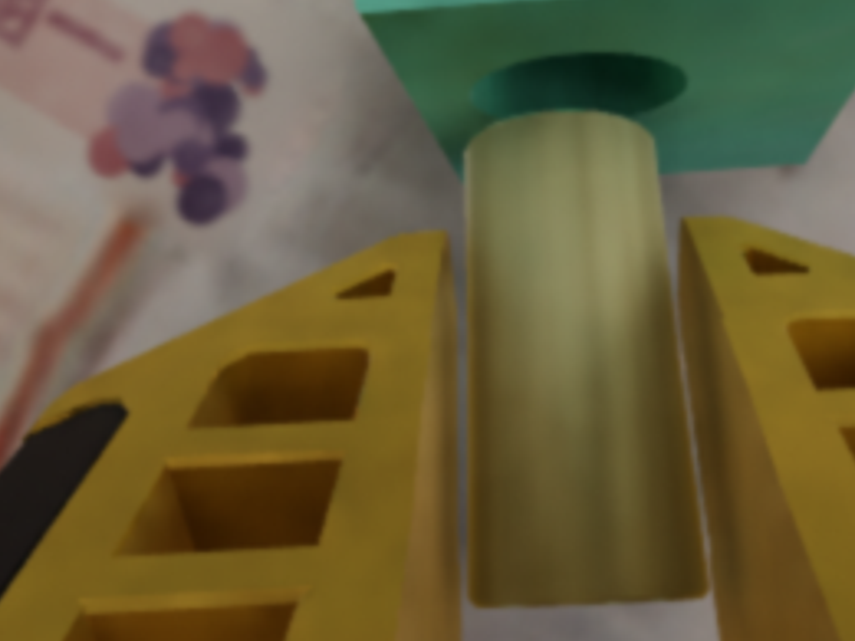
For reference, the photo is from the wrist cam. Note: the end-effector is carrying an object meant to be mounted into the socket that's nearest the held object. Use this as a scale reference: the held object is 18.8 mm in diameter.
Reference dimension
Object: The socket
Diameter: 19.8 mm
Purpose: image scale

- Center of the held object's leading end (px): x=559, y=145
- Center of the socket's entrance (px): x=578, y=91
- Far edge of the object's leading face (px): x=562, y=177
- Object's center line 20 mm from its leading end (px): x=573, y=361
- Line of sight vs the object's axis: 68.8°
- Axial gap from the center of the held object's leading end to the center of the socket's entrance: 1.8 mm
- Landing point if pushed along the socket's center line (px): x=558, y=127
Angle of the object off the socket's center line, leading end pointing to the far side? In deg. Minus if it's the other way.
5.9
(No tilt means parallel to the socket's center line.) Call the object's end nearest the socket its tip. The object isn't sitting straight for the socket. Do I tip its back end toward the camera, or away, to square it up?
Away
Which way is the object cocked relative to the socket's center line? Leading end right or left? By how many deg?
0.3° right
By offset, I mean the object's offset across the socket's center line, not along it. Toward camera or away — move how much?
11.1 mm toward the camera.
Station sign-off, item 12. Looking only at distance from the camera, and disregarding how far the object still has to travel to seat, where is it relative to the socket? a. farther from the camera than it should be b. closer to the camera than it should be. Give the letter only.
a
